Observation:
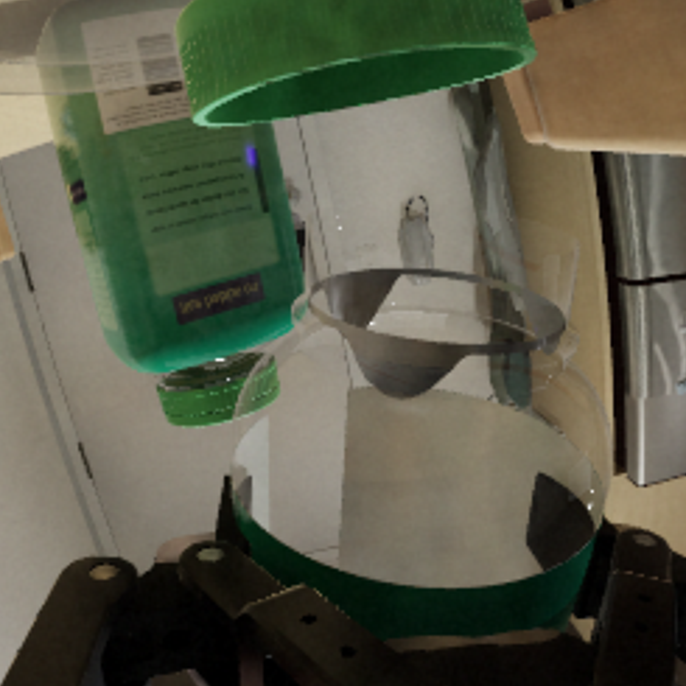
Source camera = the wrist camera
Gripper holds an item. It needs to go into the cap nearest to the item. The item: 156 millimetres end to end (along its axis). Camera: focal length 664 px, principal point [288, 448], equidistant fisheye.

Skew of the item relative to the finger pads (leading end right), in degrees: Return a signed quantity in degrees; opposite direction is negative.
0

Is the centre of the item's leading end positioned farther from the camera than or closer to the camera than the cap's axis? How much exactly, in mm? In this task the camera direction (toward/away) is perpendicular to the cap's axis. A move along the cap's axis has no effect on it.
Unclear from this view: somewhere between 2.0 mm closer and 13.0 mm farther. A closer look or another angle would help.

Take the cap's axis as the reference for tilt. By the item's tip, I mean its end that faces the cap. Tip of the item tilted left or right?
Right

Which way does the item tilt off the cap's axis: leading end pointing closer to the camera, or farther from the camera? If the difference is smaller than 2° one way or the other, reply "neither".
closer

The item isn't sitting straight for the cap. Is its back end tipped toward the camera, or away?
Away

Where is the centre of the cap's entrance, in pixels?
[363, 84]

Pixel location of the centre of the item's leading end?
[443, 223]

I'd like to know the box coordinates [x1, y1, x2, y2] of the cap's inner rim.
[202, 46, 525, 119]

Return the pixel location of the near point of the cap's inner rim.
[349, 59]

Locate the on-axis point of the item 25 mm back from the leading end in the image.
[433, 350]

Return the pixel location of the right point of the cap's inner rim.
[523, 61]

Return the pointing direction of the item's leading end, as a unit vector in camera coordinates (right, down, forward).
[0.00, -0.87, -0.49]

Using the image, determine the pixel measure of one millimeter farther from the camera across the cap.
0.8

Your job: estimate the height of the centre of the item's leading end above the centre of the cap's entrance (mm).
27.1

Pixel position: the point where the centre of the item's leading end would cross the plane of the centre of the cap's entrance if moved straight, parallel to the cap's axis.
[416, 79]

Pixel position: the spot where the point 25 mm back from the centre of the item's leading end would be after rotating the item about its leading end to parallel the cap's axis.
[462, 353]

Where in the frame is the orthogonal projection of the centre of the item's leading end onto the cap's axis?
[393, 234]

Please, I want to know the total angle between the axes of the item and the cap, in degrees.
14

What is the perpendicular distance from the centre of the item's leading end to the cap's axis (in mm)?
10.9
